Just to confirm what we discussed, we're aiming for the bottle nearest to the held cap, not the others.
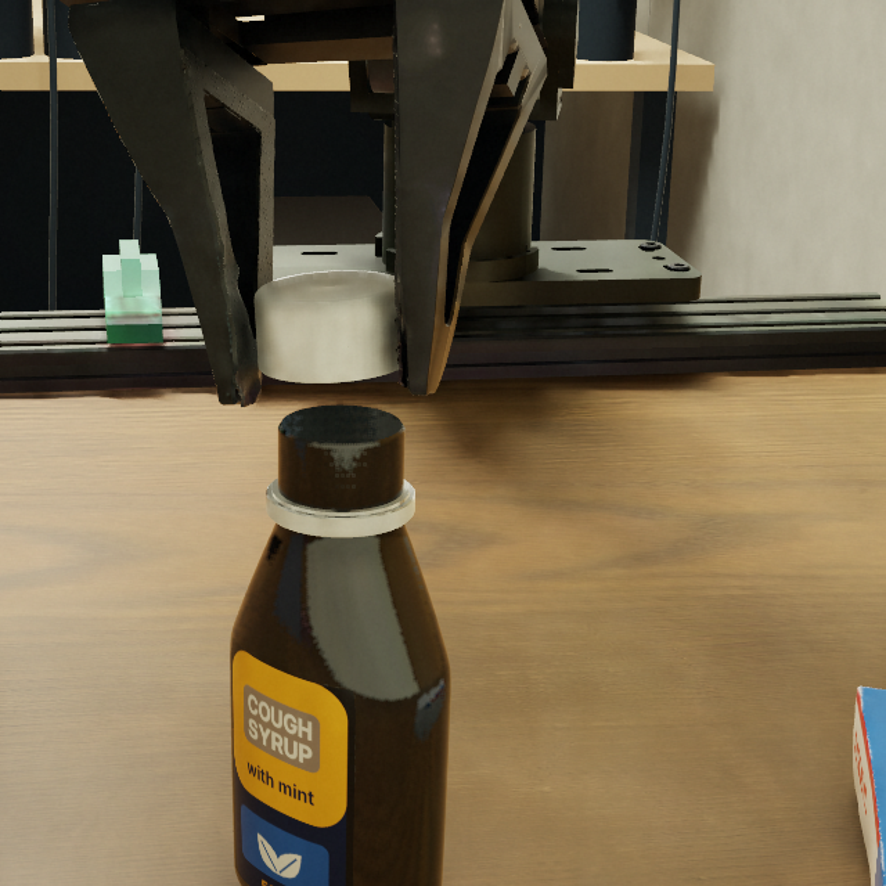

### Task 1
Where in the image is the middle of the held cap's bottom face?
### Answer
[335, 362]

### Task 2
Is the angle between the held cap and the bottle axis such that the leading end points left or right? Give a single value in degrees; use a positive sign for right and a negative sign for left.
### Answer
4

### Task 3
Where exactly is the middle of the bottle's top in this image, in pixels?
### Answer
[341, 423]

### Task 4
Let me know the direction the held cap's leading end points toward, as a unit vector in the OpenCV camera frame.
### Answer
[0.05, 0.95, 0.31]

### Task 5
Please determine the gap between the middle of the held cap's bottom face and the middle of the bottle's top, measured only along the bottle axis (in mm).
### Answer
11.2

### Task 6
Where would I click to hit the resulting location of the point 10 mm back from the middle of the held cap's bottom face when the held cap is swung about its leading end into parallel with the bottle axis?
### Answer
[335, 313]

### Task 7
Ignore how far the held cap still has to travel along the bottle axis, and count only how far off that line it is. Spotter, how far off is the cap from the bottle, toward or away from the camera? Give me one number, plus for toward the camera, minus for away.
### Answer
-4.7 mm

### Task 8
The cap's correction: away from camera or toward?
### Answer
Toward the camera.

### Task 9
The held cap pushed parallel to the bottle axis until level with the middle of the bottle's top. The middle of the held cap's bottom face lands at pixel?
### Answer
[334, 415]

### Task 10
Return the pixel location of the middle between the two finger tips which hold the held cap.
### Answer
[333, 402]

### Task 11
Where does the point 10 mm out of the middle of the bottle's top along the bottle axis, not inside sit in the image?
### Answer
[342, 375]

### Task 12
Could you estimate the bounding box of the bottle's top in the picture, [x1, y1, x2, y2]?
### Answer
[278, 404, 404, 444]

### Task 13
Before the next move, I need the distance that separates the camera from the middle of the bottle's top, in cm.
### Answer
36.7 cm

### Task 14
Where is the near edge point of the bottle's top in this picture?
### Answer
[341, 444]

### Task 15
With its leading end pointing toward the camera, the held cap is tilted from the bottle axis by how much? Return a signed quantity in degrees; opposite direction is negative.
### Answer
2

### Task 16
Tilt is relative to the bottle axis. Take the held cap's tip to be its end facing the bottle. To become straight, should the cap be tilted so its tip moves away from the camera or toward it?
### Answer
It should be tilted so its tip moves away from the camera.

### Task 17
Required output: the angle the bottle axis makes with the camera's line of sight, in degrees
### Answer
71
